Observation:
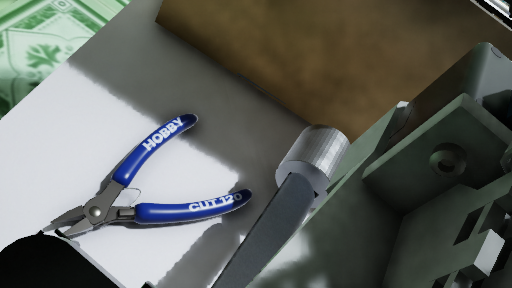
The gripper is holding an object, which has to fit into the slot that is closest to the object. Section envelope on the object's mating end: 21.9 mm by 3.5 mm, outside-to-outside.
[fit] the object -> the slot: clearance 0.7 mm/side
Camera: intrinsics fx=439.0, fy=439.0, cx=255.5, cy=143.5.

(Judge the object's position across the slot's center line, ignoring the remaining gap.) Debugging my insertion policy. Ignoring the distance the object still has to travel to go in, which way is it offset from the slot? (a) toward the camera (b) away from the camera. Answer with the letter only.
a
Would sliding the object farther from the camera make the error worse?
No
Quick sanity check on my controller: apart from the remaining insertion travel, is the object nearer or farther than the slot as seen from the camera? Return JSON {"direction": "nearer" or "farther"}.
{"direction": "nearer"}
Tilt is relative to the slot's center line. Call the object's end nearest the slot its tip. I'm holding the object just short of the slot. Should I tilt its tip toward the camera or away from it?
Toward the camera.
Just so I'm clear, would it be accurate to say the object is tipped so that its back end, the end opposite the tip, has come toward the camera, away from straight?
Yes
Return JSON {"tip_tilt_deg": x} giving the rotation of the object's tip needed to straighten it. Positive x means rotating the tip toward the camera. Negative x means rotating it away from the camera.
{"tip_tilt_deg": 9.2}
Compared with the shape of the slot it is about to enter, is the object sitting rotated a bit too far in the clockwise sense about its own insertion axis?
Yes
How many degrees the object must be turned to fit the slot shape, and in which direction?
10.3° counterclockwise
